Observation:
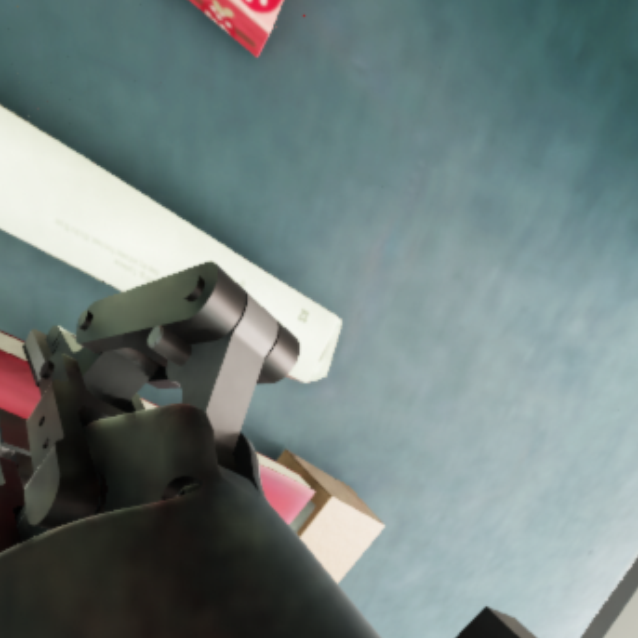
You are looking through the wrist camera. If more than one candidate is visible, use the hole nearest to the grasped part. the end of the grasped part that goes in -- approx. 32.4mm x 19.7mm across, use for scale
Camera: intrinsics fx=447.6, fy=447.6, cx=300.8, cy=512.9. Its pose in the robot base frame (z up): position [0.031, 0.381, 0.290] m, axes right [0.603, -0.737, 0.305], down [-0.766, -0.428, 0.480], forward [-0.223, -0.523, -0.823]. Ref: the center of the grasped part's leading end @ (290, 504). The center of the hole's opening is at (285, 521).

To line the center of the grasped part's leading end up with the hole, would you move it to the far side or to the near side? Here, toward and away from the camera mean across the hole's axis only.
far side

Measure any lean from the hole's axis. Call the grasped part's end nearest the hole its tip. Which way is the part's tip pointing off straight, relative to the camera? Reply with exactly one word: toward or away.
away

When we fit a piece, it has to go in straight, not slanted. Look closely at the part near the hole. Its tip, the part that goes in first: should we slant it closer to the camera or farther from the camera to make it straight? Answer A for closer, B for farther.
A

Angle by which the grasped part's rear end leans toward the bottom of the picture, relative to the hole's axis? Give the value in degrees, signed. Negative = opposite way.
1

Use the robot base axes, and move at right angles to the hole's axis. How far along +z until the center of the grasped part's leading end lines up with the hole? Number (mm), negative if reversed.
-4.0

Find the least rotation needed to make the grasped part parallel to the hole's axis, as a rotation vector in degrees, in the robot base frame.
[-4, 0, 1]

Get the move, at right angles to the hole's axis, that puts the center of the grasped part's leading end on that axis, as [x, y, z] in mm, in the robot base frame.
[-12.7, 1.0, -4.0]

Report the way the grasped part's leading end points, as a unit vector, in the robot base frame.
[-0.01, -0.95, -0.30]

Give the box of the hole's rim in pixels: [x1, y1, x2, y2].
[262, 490, 311, 552]

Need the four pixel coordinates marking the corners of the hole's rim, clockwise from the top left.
(294, 490), (311, 509), (277, 552), (262, 532)

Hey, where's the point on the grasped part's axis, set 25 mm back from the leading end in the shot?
(262, 490)

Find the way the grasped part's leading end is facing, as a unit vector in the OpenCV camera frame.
[0.60, 0.27, 0.75]

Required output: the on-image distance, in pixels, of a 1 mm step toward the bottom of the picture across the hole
1.6

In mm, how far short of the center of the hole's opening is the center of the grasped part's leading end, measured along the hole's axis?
9.8 mm

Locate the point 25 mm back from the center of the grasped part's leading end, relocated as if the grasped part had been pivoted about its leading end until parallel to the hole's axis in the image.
(260, 489)

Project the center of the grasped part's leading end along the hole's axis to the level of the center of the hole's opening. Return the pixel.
(301, 509)

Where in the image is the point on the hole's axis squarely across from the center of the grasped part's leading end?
(275, 516)
